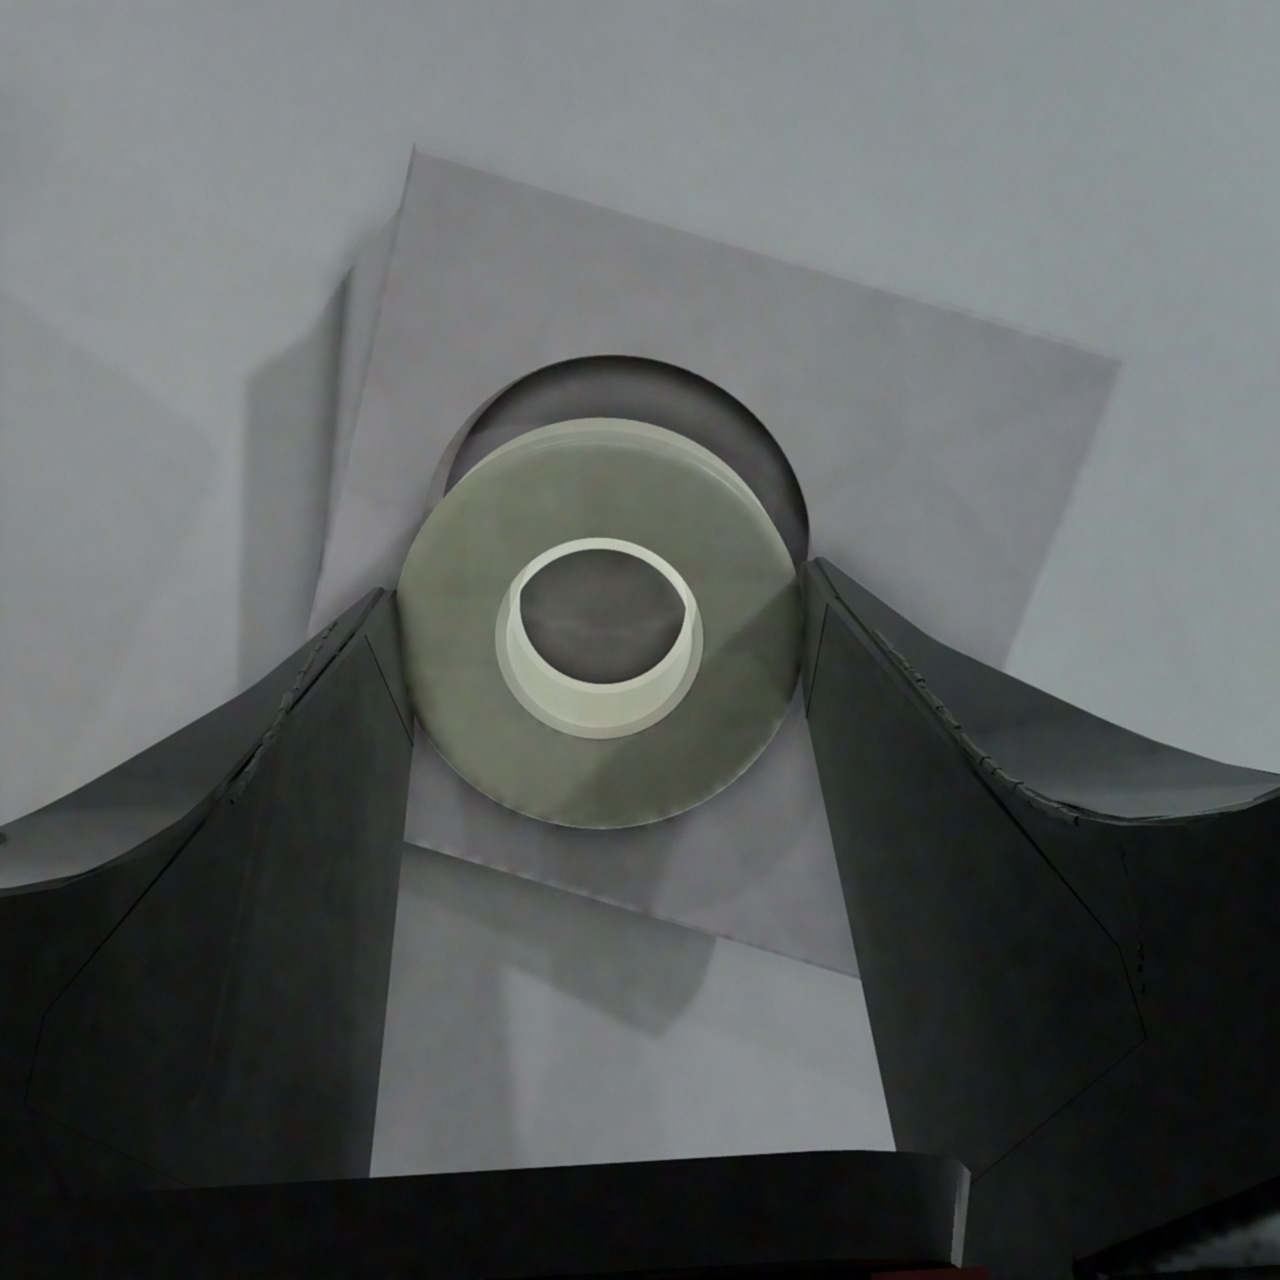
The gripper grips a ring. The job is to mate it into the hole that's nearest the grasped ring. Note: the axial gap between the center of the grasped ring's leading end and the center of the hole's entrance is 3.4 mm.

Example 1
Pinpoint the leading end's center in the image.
(602, 603)
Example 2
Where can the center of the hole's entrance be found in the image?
(613, 556)
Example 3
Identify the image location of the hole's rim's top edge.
(612, 354)
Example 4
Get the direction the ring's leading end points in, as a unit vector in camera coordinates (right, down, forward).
[0.00, -0.26, 0.97]
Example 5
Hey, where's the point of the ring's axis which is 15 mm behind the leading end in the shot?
(599, 634)
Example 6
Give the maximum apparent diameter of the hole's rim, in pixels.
394 px
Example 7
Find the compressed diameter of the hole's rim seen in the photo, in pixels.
381 px
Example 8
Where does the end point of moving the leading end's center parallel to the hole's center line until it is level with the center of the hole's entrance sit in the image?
(605, 597)
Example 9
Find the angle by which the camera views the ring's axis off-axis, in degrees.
14 degrees
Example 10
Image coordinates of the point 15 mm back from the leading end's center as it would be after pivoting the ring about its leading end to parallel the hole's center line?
(587, 635)
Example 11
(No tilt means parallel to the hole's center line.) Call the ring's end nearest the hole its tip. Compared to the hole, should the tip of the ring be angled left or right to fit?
Right.
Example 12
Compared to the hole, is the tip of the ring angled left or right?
Left.
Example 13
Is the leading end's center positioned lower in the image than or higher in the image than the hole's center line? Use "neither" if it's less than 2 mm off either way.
lower
